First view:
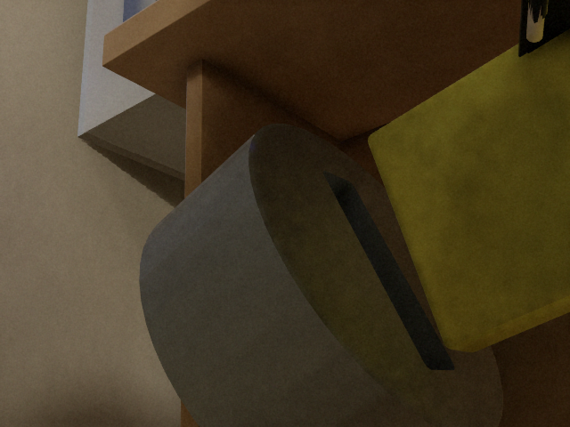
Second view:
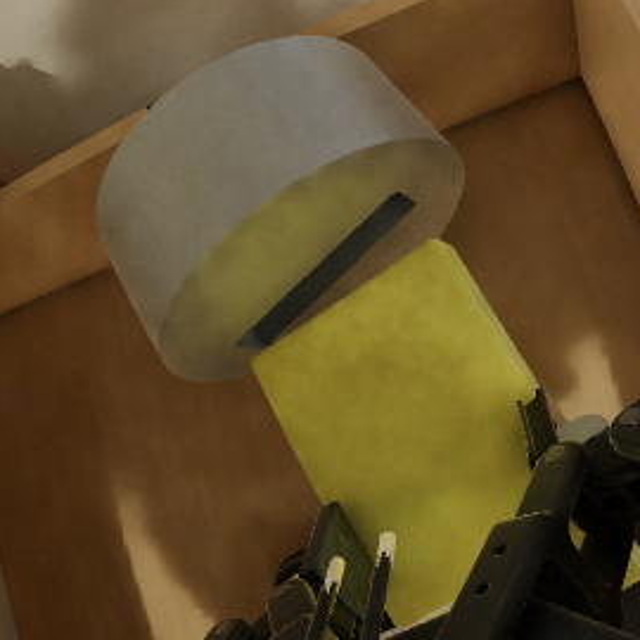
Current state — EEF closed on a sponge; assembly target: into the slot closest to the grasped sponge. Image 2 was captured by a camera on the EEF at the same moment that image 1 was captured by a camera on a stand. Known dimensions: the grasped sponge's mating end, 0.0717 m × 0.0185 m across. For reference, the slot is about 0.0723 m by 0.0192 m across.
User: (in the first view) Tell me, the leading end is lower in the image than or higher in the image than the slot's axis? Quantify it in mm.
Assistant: 0.6 mm higher
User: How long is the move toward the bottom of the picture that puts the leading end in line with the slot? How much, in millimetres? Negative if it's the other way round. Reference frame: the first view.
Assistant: +0.6
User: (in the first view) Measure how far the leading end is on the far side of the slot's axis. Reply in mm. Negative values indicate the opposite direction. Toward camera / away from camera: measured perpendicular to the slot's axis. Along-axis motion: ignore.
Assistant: +0.7
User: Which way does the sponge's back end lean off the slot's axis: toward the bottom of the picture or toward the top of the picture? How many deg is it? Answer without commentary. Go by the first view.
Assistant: 9° down
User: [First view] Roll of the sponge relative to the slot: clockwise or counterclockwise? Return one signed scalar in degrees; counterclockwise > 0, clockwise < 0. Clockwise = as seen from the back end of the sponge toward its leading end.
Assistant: -1
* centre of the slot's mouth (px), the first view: [385, 265]
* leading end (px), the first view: [414, 241]
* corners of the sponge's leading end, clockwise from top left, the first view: [362, 136], [389, 152], [469, 355], [444, 350]
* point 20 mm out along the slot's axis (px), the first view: [436, 227]
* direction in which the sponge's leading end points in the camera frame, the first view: [-0.77, 0.46, 0.44]
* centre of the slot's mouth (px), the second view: [323, 276]
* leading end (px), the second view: [347, 302]
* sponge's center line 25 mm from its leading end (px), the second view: [387, 374]
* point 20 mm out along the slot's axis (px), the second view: [360, 325]
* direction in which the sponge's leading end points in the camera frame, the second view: [-0.50, -0.79, 0.35]
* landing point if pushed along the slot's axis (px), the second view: [326, 274]
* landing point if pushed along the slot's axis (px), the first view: [385, 263]
